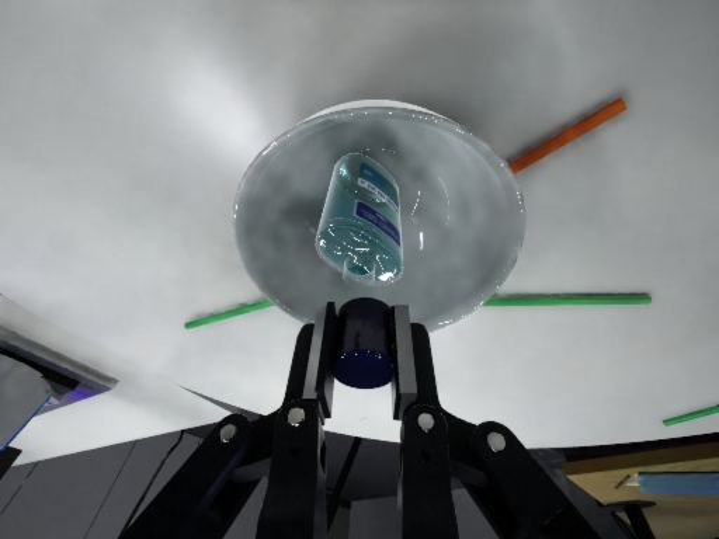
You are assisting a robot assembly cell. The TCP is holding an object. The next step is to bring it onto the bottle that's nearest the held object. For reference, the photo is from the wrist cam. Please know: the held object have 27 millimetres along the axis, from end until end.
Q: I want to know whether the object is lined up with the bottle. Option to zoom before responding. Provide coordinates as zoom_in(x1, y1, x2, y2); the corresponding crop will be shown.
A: zoom_in(230, 200, 430, 400)
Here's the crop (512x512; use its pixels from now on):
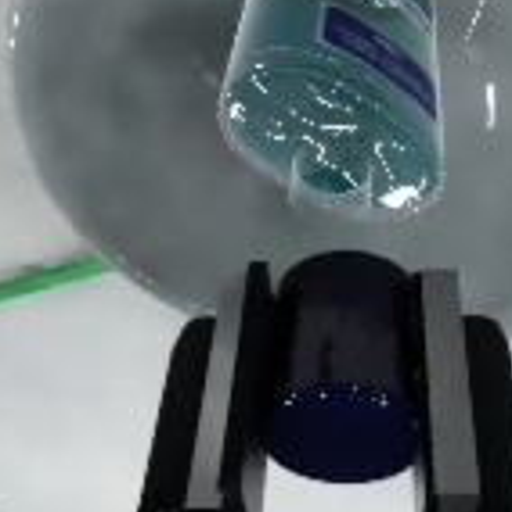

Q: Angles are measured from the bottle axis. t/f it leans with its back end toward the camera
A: true

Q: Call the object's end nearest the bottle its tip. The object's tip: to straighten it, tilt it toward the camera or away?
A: Toward, by 4°.

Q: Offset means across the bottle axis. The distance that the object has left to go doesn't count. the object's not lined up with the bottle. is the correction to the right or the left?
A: to the left
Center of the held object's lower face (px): (347, 300)
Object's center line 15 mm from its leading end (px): (345, 374)
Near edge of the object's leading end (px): (352, 248)
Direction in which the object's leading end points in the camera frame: [0.04, -0.64, 0.77]
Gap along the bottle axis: 32.2 mm
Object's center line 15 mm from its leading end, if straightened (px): (343, 377)
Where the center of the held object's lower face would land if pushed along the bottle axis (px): (355, 169)
